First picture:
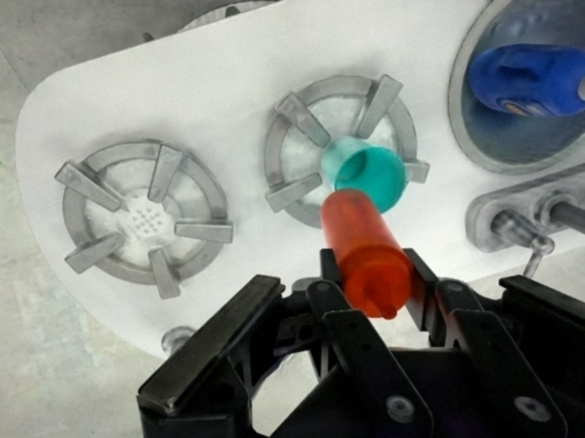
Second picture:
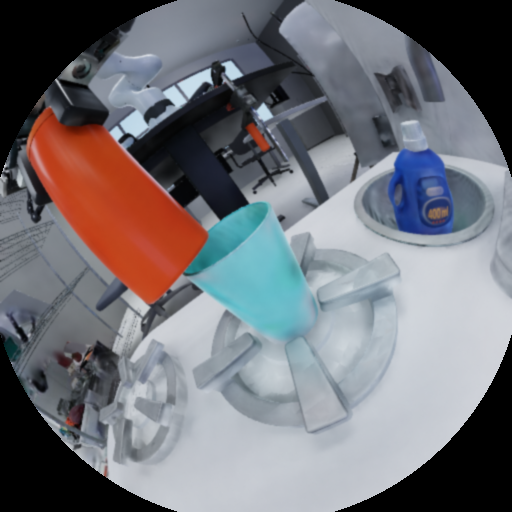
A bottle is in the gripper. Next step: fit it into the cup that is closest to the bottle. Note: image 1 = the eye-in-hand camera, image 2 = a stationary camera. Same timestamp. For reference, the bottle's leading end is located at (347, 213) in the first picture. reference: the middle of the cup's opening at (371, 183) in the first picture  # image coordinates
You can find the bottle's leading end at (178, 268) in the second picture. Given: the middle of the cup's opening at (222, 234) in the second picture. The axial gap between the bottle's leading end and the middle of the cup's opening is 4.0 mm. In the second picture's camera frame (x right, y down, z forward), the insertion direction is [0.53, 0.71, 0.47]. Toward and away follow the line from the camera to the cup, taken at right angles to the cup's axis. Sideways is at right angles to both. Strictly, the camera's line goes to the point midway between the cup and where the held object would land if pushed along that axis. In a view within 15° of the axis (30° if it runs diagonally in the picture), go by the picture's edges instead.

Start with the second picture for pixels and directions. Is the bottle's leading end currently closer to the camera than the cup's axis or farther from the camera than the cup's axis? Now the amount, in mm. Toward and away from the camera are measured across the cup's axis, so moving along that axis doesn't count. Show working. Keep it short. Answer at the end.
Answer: The second picture: leading end at (178, 268), cup at (222, 234)
The first picture: leading end at (347, 213), cup at (371, 183)
Let g be the gap along the axis, d the offset away from the second picture's camera, and s the offset to the right in the second picture
s ≈ -22.9 mm
In the second picture it looks 0.5 mm out along the axis: 0.96 g + 0.27 d + 0.04 s = 0.5
In the first picture it looks 2.2 mm out along the axis: 0.45 g - 0.85 d + 0.29 s = 2.2
Solving: g = 3.8 mm, d = -8.4 mm
Final answer: 8.4 mm closer

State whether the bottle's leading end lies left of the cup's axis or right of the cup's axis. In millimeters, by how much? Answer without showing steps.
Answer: 22.9 mm left

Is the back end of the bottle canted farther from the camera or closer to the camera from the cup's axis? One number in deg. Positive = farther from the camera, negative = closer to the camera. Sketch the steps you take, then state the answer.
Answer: If it were straight, the bottle would be seen about 75° from end-on
It's seen about 83° from end-on
Its back end leans 83 - 75 = 8° farther from the camera, so its leading end points closer to the camera
Final answer: 8
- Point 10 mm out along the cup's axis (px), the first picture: (376, 188)
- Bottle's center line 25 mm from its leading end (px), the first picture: (352, 226)
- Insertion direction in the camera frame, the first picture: [-0.12, -0.40, 0.91]
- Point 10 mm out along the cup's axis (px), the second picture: (208, 216)
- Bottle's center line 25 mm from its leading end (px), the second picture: (132, 223)
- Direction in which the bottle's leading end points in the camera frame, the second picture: [0.65, 0.67, 0.36]
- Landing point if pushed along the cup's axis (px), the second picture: (185, 275)
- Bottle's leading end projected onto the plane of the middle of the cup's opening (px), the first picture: (345, 211)

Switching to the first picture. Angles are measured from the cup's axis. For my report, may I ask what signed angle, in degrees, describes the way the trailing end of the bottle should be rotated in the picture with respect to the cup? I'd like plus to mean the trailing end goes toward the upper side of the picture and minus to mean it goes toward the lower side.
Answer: -4°

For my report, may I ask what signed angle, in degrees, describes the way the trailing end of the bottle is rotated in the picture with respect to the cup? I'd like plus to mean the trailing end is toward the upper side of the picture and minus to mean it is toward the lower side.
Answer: +4°

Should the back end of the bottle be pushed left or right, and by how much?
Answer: Right, 8°

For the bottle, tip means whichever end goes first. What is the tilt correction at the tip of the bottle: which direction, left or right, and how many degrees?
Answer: Left, 8°
